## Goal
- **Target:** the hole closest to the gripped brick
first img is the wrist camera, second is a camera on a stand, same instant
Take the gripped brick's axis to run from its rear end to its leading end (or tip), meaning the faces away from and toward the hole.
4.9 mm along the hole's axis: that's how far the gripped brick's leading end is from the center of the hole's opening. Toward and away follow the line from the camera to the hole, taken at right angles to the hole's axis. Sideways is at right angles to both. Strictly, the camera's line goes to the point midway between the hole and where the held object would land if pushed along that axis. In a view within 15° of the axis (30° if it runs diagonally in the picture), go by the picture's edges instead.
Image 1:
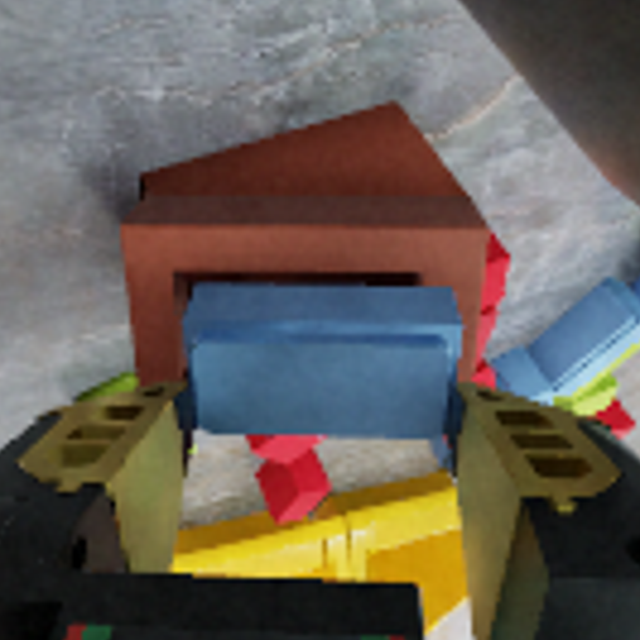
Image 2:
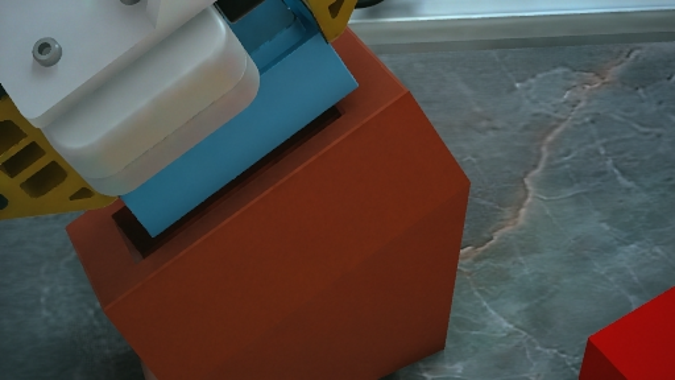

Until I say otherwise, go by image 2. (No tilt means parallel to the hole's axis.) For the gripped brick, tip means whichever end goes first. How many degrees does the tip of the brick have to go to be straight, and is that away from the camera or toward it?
5°, toward the camera
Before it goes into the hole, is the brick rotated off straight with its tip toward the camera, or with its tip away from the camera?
It's rotated with its tip away from the camera.
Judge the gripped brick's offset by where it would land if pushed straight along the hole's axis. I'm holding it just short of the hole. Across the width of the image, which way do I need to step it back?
To the left.
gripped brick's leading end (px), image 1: (322, 339)
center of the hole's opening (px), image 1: (297, 328)
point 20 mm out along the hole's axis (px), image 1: (293, 363)
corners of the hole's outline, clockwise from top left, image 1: (171, 269), (424, 272), (416, 384), (180, 379)
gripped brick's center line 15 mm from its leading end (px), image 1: (321, 370)
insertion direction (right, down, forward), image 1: [0.05, -0.42, 0.91]
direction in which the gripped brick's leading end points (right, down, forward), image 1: [0.06, -0.50, 0.87]
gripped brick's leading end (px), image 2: (237, 136)
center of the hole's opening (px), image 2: (225, 165)
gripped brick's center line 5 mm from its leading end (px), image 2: (227, 122)
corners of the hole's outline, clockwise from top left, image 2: (110, 215), (310, 70), (346, 112), (136, 265)
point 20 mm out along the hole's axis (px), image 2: (183, 107)
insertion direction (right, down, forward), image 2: [0.51, 0.72, 0.46]
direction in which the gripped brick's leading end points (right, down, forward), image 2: [0.49, 0.68, 0.54]
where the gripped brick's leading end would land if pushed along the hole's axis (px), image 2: (248, 150)
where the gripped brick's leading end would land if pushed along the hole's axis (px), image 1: (323, 331)
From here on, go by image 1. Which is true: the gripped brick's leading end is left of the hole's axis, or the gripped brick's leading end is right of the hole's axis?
right
